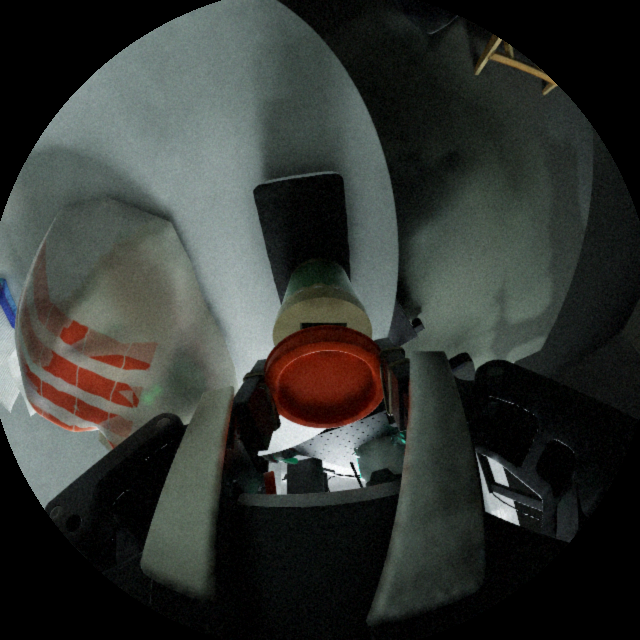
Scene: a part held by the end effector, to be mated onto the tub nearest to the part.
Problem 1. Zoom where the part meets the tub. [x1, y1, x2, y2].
[260, 280, 480, 500]
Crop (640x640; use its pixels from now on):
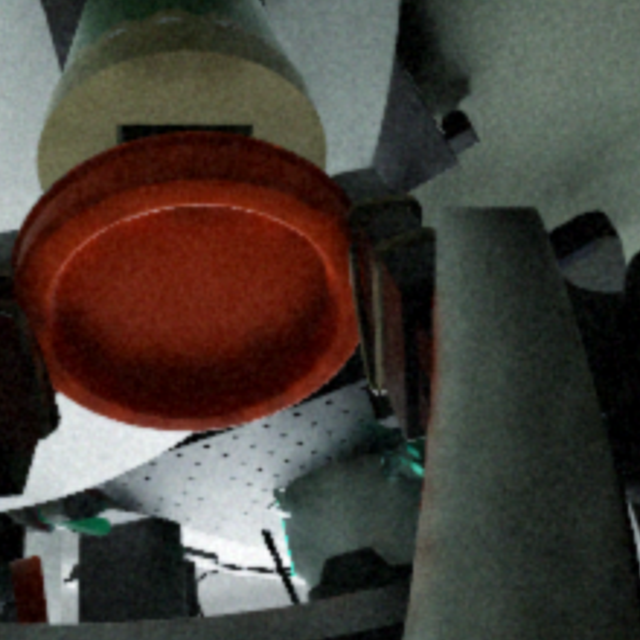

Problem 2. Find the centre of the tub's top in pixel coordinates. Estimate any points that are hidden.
(183, 173)

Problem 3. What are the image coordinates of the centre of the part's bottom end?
(191, 290)

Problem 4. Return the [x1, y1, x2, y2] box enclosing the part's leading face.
[11, 129, 368, 403]

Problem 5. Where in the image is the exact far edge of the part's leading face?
(201, 403)

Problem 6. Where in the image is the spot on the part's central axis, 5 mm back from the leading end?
(193, 314)

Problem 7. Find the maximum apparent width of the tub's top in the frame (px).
290 px

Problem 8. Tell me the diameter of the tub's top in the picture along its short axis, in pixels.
211 px

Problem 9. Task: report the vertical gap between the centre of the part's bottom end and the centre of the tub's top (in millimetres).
20 mm

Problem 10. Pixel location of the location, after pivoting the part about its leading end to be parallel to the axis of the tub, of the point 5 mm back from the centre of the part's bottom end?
(194, 319)

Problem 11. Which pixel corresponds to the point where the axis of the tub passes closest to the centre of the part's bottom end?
(191, 272)

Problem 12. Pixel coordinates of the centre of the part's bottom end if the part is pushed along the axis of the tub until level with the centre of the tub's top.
(183, 192)

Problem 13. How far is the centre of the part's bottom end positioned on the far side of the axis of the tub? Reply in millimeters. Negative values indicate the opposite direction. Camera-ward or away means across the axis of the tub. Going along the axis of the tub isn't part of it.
4

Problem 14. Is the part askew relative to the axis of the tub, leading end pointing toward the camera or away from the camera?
away

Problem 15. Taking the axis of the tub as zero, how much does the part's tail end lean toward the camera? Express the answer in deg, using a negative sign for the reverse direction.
13

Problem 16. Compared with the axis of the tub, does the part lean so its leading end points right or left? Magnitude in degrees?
0°
